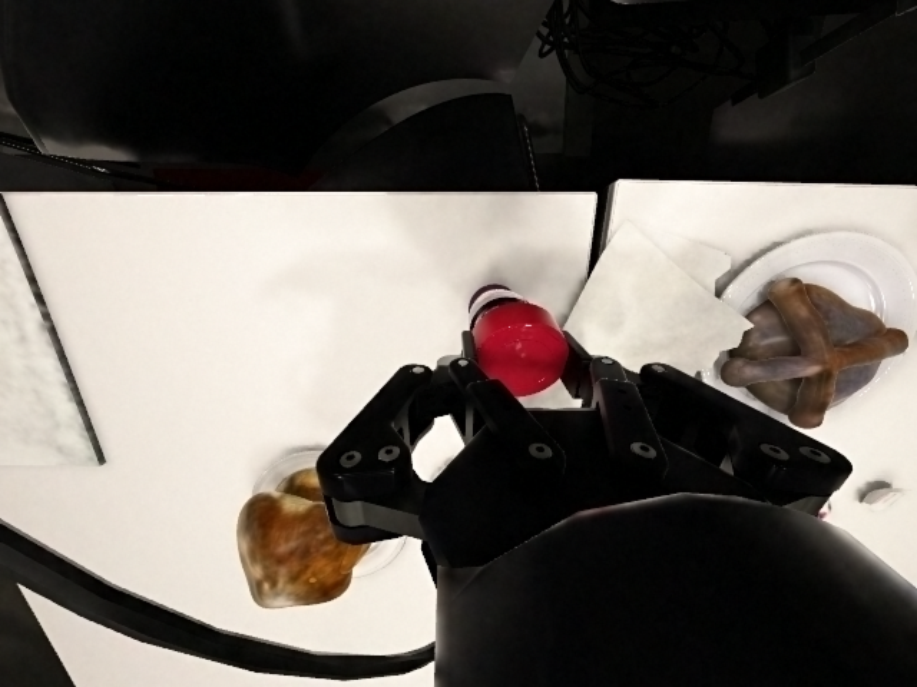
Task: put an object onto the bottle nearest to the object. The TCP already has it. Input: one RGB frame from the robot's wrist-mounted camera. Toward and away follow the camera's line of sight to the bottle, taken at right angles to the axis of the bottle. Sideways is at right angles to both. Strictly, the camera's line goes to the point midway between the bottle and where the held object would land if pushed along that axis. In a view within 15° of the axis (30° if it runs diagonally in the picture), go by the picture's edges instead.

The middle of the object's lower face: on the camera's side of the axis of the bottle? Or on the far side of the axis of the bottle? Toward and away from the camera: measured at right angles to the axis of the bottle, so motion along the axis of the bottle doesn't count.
Camera's side

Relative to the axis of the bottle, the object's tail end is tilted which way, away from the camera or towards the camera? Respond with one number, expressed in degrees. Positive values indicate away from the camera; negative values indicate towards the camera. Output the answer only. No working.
20

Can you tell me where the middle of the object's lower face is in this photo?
(513, 340)

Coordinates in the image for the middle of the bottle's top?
(507, 337)

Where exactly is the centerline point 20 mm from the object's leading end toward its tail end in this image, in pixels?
(520, 364)

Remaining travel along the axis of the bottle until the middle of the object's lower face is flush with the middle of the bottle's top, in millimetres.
Hard to tell at this size: about 13 to 33 mm. A closer look would settle it.

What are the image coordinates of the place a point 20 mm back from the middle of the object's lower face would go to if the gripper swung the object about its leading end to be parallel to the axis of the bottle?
(519, 351)

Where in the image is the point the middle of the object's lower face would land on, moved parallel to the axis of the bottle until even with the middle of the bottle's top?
(509, 333)
